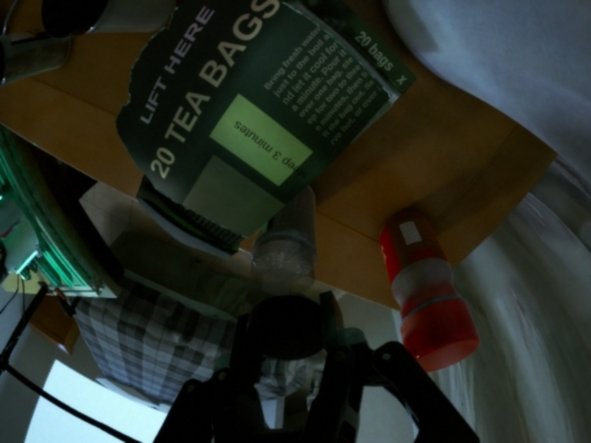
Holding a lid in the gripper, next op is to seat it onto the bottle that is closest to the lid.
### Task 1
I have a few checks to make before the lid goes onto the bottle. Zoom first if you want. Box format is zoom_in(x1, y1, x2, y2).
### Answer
zoom_in(230, 230, 380, 380)
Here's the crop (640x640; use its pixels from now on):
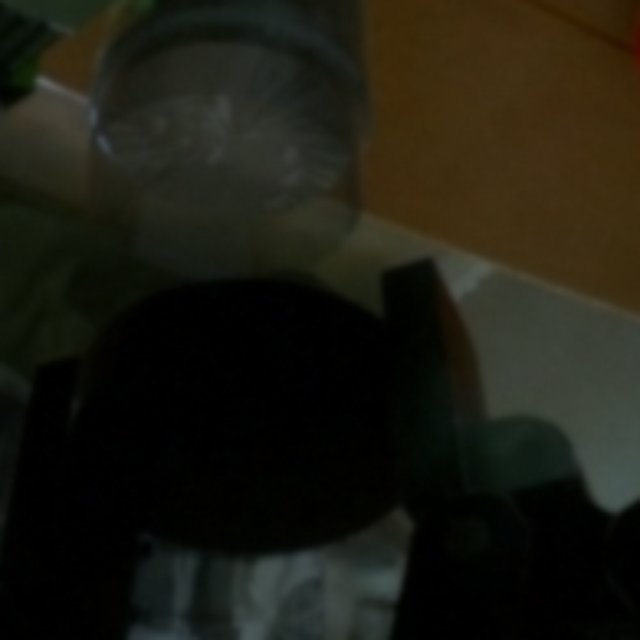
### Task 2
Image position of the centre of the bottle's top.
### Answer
(228,137)
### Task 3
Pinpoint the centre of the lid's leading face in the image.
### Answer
(248,395)
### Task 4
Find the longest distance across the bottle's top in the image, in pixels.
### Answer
251 px
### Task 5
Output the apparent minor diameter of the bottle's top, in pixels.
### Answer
174 px
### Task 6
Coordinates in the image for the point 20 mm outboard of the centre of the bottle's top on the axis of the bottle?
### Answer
(217,242)
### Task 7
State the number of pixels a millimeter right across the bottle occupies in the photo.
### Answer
6.8
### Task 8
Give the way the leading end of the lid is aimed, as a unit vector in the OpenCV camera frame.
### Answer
[0.00, -0.47, 0.88]
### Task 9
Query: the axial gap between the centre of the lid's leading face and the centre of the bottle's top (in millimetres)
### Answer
37 mm
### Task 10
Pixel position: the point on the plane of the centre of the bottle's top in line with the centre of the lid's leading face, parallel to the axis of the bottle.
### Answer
(262,190)
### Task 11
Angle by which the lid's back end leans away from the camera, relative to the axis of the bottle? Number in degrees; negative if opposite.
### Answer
-8
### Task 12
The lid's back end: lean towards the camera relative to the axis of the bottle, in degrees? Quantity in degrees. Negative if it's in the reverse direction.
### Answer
8
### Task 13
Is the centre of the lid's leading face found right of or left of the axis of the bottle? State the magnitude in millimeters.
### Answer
right, 6 mm
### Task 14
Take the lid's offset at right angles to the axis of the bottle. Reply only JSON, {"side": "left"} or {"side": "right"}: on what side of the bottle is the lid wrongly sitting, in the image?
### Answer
{"side": "right"}
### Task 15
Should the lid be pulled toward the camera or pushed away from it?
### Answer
pulled
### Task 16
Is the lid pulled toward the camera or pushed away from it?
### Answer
pushed
